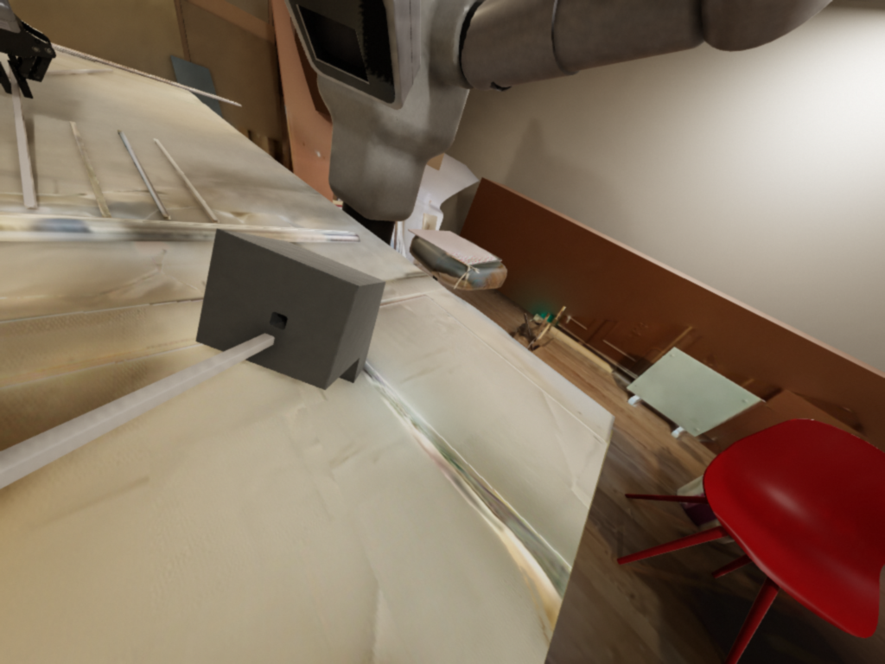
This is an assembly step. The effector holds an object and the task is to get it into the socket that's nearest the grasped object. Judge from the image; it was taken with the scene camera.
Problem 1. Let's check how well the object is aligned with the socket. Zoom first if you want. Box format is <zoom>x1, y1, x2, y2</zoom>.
<zoom>210, 300, 310, 400</zoom>
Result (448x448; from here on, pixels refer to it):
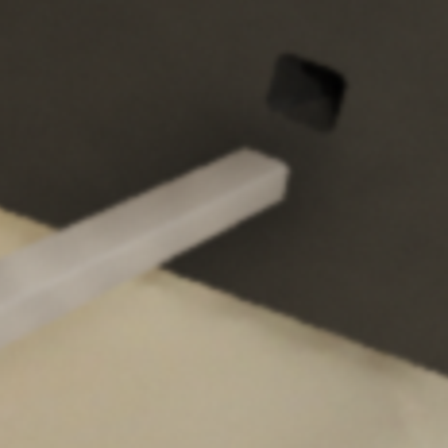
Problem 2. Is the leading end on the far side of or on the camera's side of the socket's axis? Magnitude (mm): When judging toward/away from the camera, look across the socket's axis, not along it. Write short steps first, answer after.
Leading end at [260, 175], socket at [306, 93]
Gap along the axis ≈ 3.1 mm
Pushed straight in, it lands at [279, 167]
Its miss has a component of 56.1 px away from the camera
Scale that way ≈ 8.66 px/mm
Offset = 56.1 / 8.66 = 6.5 mm
Answer: far side, 6.5 mm
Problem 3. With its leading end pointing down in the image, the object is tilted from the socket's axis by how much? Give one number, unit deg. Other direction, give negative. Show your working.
Leading end at [260, 175]
20 mm back along its center line: [108, 249]
If it were straight, that would be at [109, 231]
The difference has a component of 16.9 px down in the image
At about 11.42 px/mm, that's 16.9 / 11.42 = 1.5 mm
Its rear end leans asin(1.5 / 20) = 4° that way, so its leading end points up in the image
Answer: -4
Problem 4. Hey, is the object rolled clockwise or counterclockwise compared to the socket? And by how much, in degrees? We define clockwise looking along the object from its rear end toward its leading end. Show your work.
Across its leading end, its midline runs from [236, 165] to [285, 184]
Matched to the socket, that would run from [236, 165] to [285, 184]
So it's rolled about 0°
Answer: 0 deg
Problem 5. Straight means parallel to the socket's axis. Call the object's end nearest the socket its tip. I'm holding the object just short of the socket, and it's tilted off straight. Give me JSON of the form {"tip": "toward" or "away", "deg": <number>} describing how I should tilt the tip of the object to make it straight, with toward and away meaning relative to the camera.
{"tip": "away", "deg": 3}
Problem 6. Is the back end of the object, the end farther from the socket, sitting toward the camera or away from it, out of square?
Away from it
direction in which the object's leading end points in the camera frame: [0.05, -0.31, 0.95]
